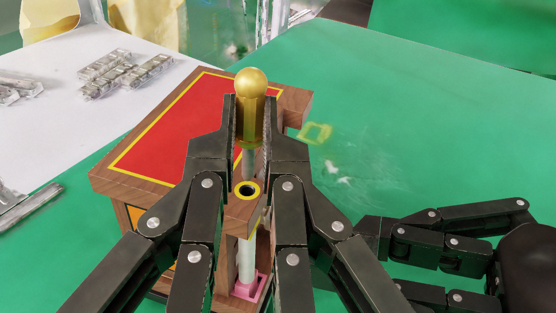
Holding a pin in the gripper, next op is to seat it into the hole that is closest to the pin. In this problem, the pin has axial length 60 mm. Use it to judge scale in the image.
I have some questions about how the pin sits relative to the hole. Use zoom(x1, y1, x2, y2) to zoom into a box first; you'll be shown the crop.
zoom(200, 110, 300, 210)
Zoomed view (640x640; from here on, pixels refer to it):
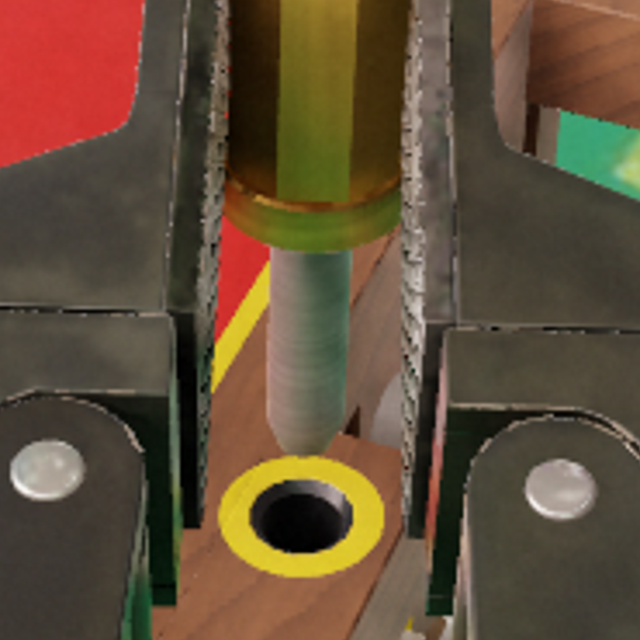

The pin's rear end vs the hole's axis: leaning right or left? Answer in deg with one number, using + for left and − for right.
-0.9

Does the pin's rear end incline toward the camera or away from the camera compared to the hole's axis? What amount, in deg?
away, 2.2°

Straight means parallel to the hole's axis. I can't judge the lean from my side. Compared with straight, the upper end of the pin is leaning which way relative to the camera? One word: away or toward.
away

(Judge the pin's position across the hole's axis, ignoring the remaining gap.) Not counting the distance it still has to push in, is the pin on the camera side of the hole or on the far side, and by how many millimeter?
On the far side, 2.6 mm.

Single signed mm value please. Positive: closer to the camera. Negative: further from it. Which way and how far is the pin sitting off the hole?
-2.6
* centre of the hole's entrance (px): (301, 515)
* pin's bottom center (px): (304, 442)
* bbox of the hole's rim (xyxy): [256, 482, 347, 549]
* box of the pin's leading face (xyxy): [272, 421, 336, 464]
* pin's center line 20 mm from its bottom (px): (311, 239)
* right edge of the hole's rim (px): (348, 515)
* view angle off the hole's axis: 43.6°
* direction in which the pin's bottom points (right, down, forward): [-0.08, 0.77, 0.63]
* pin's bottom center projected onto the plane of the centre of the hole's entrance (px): (303, 491)
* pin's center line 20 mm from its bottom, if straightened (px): (307, 246)
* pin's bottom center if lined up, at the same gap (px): (302, 465)
